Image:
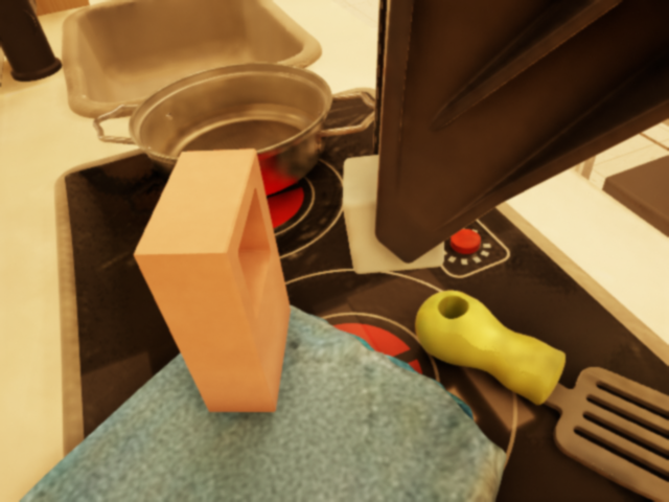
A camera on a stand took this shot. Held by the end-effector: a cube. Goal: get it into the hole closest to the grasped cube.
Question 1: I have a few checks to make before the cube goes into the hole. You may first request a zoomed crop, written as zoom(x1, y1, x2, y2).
zoom(170, 80, 470, 380)
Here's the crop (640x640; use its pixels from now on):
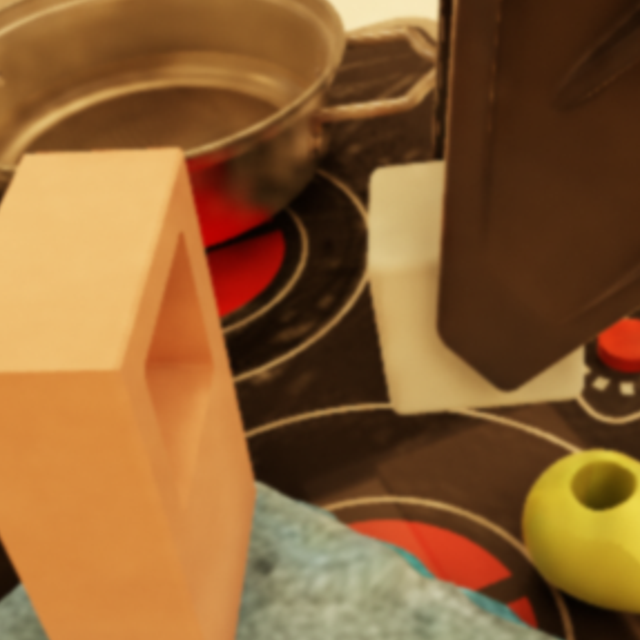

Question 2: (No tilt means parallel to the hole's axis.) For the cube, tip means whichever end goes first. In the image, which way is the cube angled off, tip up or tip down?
Tip down

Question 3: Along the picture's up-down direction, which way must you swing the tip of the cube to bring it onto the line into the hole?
Upward

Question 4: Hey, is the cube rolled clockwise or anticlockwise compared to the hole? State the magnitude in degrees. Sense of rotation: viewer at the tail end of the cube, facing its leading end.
clockwise, 6°

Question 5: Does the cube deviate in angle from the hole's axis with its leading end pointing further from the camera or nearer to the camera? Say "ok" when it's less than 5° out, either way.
ok

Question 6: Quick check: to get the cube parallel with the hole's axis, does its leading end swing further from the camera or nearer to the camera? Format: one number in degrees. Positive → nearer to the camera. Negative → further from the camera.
1

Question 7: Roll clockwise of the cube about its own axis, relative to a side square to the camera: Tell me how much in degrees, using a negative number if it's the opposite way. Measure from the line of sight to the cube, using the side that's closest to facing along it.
-33

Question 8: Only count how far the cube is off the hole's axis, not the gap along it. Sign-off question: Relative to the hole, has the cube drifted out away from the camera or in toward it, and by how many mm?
Out away from the camera, 4.3 mm

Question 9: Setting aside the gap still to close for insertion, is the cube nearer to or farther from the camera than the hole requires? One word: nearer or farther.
farther
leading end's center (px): [380, 290]
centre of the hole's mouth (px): [183, 369]
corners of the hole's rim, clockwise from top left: [181, 225], [214, 368], [184, 516], [142, 371]
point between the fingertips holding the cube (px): [464, 310]
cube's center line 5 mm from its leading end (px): [419, 285]
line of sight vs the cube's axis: 85°
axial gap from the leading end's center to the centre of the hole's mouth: 24.7 mm
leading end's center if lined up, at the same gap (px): [379, 365]
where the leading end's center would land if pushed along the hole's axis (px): [189, 295]
